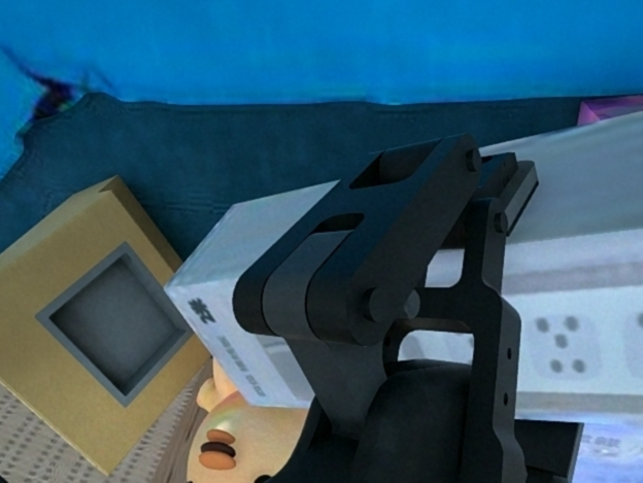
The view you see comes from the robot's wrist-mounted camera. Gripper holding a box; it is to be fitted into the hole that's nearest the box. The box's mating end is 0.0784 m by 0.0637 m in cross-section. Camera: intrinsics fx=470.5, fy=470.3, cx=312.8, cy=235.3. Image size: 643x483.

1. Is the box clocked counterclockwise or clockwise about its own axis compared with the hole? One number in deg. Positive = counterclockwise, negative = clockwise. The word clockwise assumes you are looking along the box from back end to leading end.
0

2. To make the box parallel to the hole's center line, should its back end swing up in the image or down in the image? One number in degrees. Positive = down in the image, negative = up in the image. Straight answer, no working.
10

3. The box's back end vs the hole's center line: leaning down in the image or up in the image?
Up

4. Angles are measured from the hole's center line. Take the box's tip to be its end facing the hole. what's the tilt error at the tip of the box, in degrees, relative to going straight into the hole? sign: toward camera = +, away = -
+11°

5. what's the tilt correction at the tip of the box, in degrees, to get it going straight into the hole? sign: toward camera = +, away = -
-11°

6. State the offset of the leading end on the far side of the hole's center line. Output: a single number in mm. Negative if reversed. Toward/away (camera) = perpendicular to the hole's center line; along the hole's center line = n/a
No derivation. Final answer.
-11.6

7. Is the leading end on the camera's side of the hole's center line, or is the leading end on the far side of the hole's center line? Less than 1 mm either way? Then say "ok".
Camera's side

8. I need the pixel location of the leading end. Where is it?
[240, 303]

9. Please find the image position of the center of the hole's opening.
[125, 324]

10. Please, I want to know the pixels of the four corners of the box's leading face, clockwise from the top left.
[231, 204], [296, 313], [248, 406], [160, 288]

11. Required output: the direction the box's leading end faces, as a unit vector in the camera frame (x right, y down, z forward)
[-0.85, 0.14, 0.51]

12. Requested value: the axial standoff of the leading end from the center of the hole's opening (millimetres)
138.6

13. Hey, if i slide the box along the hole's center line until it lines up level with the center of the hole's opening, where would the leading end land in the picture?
[118, 288]
